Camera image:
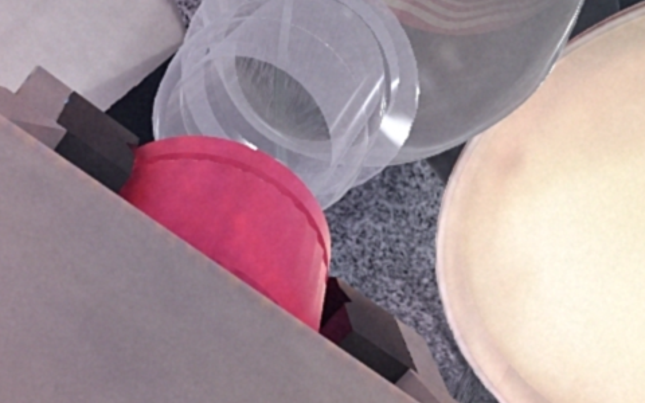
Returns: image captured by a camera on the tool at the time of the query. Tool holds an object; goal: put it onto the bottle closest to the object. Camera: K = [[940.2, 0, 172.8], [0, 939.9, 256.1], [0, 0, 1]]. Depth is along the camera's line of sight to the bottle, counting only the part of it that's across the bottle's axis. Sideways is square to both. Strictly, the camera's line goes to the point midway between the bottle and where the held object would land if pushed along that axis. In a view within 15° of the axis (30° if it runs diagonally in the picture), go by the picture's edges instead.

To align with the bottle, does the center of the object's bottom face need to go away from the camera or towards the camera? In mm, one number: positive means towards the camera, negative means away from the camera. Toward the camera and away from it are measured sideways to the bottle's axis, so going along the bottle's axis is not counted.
+13
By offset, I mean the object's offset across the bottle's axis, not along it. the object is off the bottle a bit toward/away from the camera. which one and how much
away, 13 mm
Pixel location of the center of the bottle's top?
[245, 141]
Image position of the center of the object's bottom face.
[206, 243]
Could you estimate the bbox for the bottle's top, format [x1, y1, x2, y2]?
[151, 39, 348, 232]
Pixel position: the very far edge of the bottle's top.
[193, 205]
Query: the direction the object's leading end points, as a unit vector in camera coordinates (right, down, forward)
[0.20, -0.60, 0.77]
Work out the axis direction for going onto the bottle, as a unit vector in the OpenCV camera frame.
[0.43, -0.52, 0.74]
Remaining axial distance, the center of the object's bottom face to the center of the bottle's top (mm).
4 mm
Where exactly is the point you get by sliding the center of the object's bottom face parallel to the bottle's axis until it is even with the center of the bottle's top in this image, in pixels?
[220, 225]
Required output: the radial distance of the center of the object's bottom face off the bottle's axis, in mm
13
